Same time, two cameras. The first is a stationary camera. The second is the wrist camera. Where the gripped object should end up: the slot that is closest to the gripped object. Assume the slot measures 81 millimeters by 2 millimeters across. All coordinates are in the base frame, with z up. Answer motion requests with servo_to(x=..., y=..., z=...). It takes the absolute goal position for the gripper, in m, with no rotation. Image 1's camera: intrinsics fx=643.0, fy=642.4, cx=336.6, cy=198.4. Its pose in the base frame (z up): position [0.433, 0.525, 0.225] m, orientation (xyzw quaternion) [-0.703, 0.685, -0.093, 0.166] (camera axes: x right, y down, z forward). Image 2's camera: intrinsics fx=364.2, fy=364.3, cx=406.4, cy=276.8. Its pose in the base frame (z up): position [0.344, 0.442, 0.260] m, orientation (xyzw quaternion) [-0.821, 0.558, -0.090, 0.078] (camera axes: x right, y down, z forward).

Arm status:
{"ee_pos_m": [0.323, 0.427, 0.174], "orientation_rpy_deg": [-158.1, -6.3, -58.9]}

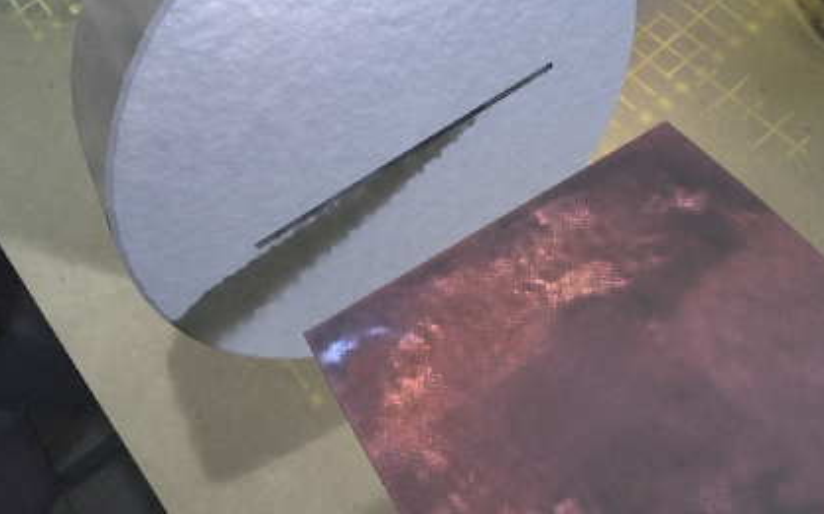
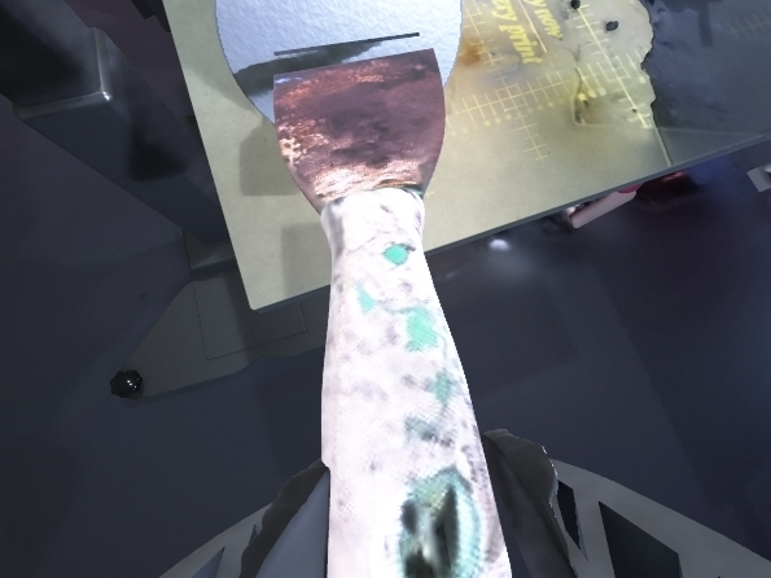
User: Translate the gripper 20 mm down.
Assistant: servo_to(x=0.323, y=0.427, z=0.154)
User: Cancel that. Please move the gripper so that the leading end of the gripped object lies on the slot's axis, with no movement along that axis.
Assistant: servo_to(x=0.323, y=0.425, z=0.171)
